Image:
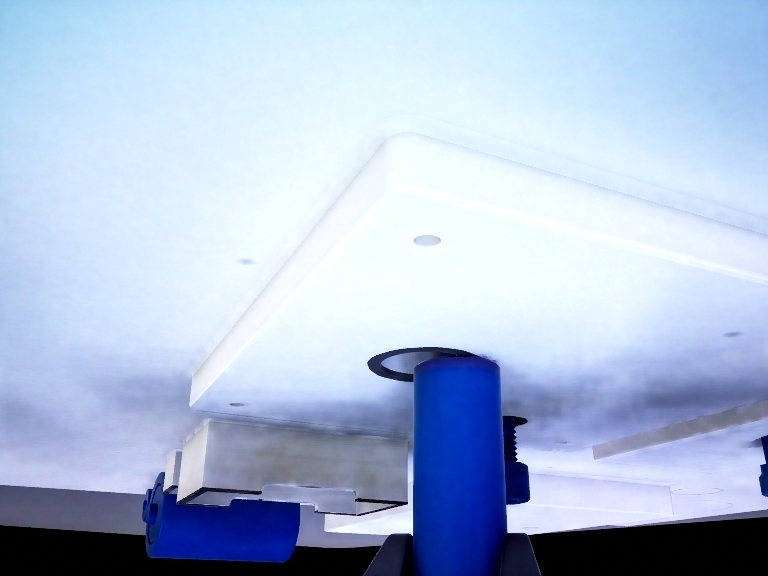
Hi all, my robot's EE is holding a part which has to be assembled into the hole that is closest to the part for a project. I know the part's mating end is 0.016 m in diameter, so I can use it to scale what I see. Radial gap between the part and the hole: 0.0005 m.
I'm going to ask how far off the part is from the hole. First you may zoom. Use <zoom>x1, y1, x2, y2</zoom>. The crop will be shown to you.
<zoom>320, 216, 680, 576</zoom>
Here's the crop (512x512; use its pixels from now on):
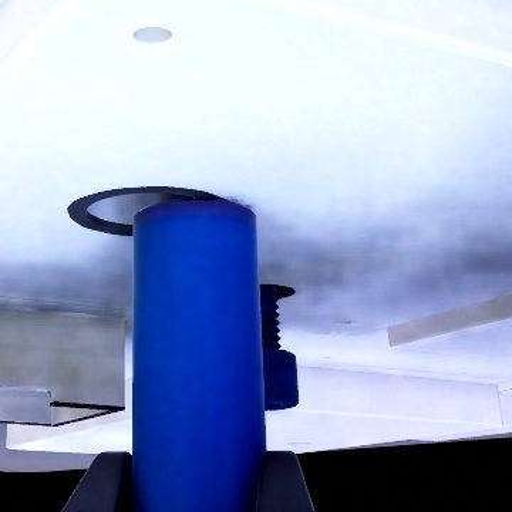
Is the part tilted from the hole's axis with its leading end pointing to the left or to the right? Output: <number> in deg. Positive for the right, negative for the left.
0
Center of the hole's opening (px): x=150, y=213
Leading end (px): x=194, y=215
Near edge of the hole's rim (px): x=148, y=192
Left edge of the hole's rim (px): x=84, y=214
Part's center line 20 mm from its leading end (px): x=198, y=372
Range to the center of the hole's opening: 13.7 cm
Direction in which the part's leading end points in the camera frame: [0.01, -0.92, 0.40]
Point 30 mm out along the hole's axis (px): x=153, y=454
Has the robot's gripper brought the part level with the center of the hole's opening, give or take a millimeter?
Yes
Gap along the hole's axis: 0.4 mm
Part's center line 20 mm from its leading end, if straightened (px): x=199, y=372
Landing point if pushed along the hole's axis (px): x=194, y=213
